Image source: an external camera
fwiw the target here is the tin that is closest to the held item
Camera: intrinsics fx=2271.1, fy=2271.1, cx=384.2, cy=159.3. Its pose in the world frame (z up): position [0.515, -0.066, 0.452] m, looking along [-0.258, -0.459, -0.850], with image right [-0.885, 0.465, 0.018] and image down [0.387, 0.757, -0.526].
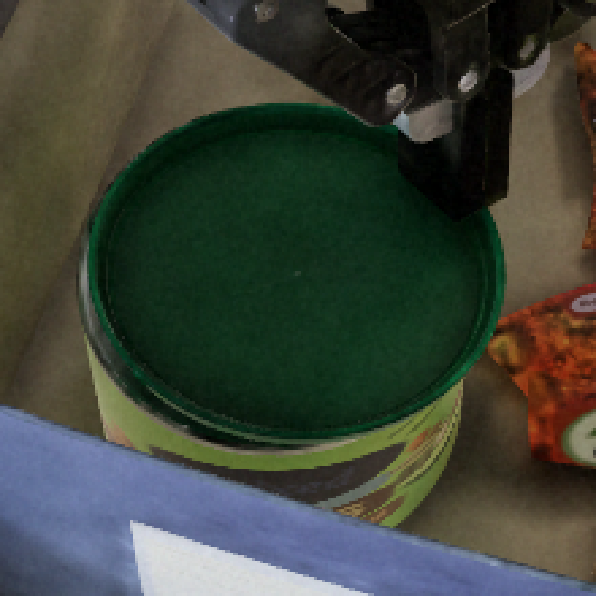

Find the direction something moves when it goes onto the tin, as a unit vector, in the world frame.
[0.00, 0.00, -1.00]

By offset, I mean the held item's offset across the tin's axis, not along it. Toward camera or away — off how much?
7.7 mm toward the camera.

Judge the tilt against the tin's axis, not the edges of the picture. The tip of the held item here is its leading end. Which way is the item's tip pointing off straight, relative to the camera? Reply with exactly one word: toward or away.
toward

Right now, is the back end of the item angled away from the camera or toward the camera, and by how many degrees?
Away from the camera, 7 degrees

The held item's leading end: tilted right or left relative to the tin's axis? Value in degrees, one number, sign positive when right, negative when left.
-4

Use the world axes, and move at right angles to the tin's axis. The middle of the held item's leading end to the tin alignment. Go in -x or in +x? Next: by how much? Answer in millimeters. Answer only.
+x, 1.0 mm

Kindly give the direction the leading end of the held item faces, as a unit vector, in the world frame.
[0.12, 0.08, -0.99]
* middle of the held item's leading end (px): (296, 276)
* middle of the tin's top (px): (275, 268)
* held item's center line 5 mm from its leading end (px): (298, 262)
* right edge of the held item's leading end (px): (495, 277)
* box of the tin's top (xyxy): [74, 102, 473, 451]
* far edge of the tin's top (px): (269, 101)
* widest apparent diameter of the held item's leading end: 402 px
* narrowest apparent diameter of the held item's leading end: 323 px
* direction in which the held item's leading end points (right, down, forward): [-0.09, 0.63, 0.77]
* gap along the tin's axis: 10.0 mm
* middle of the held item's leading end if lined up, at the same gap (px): (274, 245)
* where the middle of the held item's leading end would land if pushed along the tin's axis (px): (297, 298)
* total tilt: 8 deg
